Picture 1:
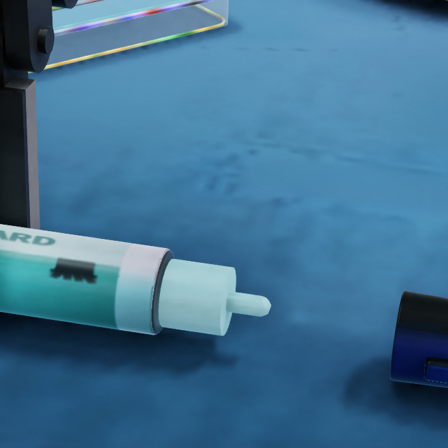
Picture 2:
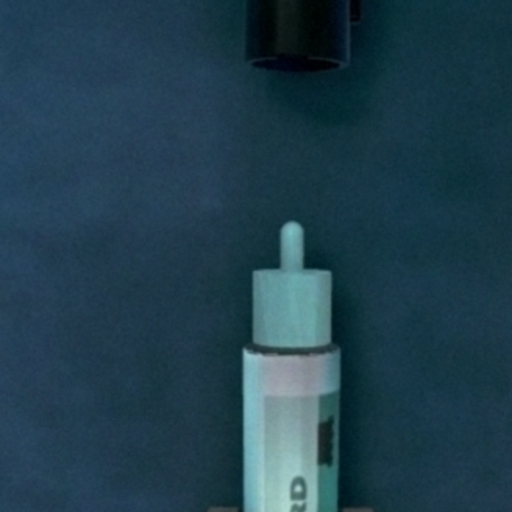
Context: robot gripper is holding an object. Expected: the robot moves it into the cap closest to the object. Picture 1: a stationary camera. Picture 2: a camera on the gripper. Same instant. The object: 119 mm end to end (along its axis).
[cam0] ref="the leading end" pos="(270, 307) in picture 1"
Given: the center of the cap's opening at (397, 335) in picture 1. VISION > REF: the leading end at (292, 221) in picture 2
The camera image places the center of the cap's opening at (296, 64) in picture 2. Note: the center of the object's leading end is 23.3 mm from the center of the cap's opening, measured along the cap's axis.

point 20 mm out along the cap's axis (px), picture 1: (288, 318)
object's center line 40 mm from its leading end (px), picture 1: (57, 276)
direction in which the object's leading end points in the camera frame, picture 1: [0.99, 0.14, -0.09]
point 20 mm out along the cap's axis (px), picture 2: (294, 199)
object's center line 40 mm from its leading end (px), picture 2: (291, 464)
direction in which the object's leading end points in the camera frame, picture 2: [0.00, -0.97, -0.25]
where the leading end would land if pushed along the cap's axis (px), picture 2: (293, 63)
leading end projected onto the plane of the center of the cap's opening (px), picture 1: (398, 327)

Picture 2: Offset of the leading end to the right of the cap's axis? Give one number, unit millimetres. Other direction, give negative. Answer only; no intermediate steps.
0
